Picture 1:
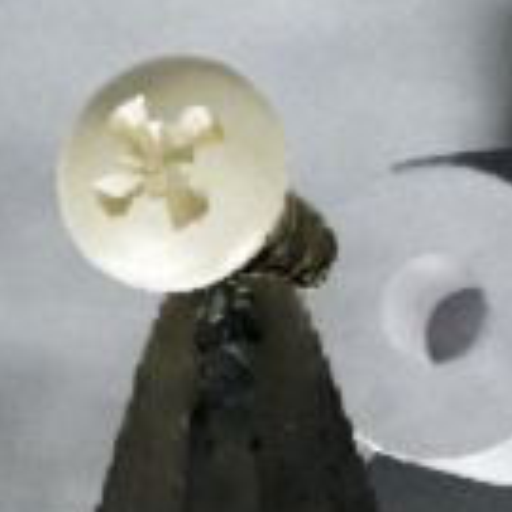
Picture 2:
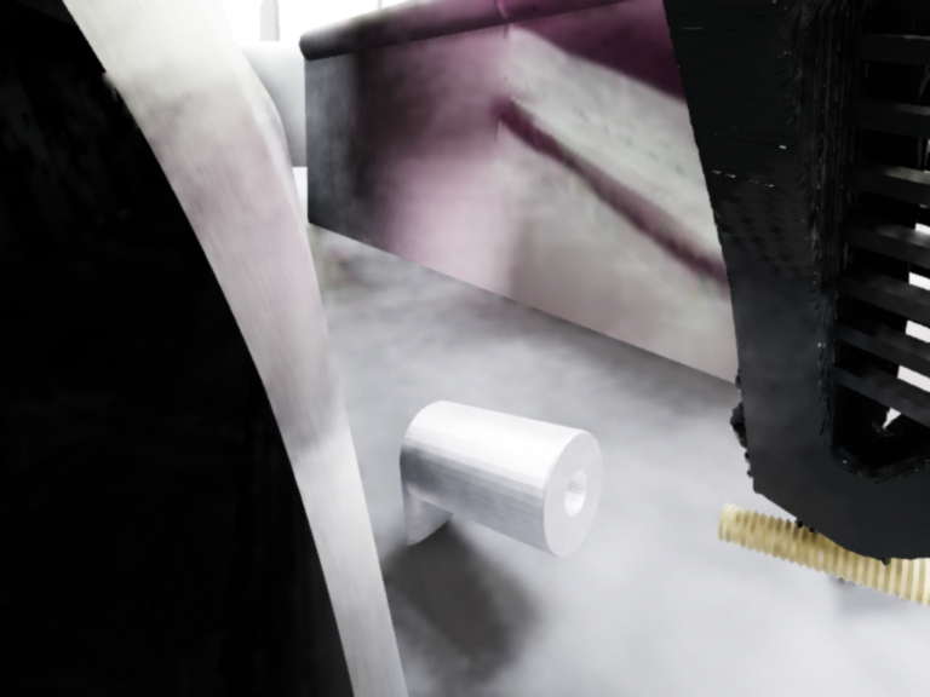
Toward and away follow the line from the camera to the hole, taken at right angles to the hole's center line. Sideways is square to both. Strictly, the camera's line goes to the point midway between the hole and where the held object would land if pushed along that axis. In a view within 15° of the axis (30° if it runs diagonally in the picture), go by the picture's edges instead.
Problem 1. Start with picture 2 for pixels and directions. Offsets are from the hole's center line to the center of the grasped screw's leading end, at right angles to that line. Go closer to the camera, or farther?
Closer.
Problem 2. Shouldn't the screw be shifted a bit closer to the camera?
Yes
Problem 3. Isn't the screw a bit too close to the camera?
No
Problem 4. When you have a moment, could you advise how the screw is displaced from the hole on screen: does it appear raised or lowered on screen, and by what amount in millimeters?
Raised, 2.5 mm
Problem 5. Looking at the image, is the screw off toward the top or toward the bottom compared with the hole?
It's off toward the top of the image.
